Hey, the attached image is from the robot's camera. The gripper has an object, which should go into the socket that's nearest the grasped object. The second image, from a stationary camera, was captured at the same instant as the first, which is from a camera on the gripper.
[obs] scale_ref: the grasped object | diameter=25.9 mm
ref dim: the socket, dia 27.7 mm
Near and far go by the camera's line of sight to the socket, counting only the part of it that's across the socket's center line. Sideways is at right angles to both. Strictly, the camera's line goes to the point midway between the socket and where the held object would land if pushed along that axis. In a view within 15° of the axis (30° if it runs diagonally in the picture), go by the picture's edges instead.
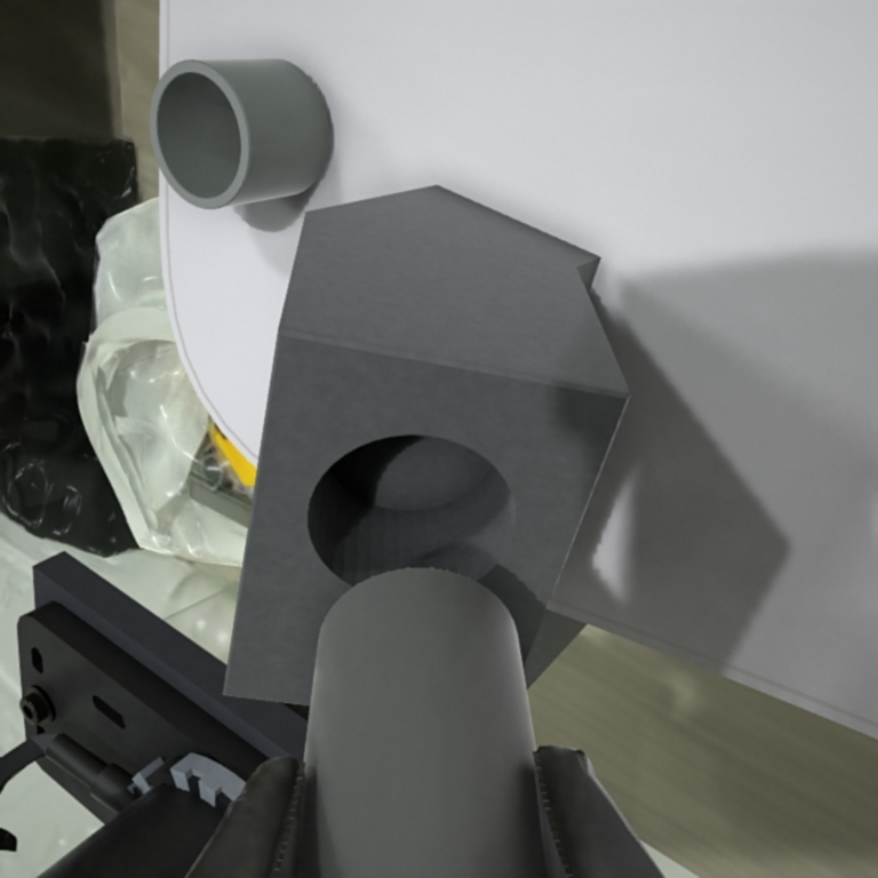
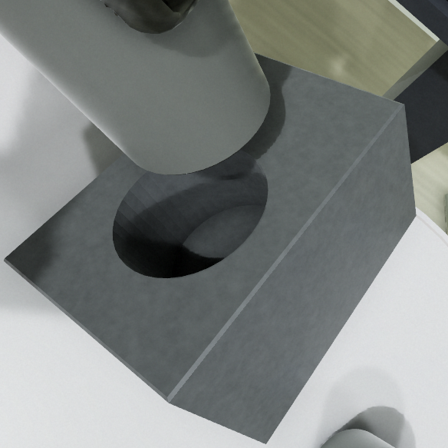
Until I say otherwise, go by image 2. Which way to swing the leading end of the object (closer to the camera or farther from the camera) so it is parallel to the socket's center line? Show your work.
If it were straight, the object would be seen about 53° from end-on
It's seen about 50° from end-on
Its rear end leans 53 - 50 = 3° closer to the camera, so its leading end points farther from the camera
Answer: closer
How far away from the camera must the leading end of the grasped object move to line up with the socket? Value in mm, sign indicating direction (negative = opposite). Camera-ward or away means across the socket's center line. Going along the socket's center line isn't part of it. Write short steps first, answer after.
Image 2: leading end at (197,112), socket at (191,205)
Image 1: leading end at (418,646), socket at (411,522)
Let g be the gap along the axis, d the offset away from image 2's camera, and s the offset to the right in image 2
s ≈ 9.8 mm
In image 2 it looks 12.0 mm out along the axis: 0.7 g + 0.71 d - 0.06 s = 12.0
In image 1 it looks 0.4 mm across the axis (right is positive): 0.84 d - 0.54 s = 0.4
Solving: g = 11.1 mm, d = 6.8 mm
Answer: -6.8
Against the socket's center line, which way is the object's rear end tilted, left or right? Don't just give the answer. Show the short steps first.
Leading end at (197,112)
10 mm back along its center line: (166,69)
If it were straight, that would be at (169,66)
The difference has a component of 4.2 px left
At about 6.75 px/mm, that's 4.2 / 6.75 = 0.6 mm
Its rear end leans asin(0.6 / 10) = 3° that way, so its leading end points right
Answer: left
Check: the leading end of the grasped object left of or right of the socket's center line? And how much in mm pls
9.8 mm right
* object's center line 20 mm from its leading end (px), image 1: (420,766)
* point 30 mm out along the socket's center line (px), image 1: (416,696)
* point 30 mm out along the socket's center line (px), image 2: (81,70)
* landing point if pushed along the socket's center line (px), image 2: (223,153)
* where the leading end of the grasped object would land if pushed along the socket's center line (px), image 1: (416,589)
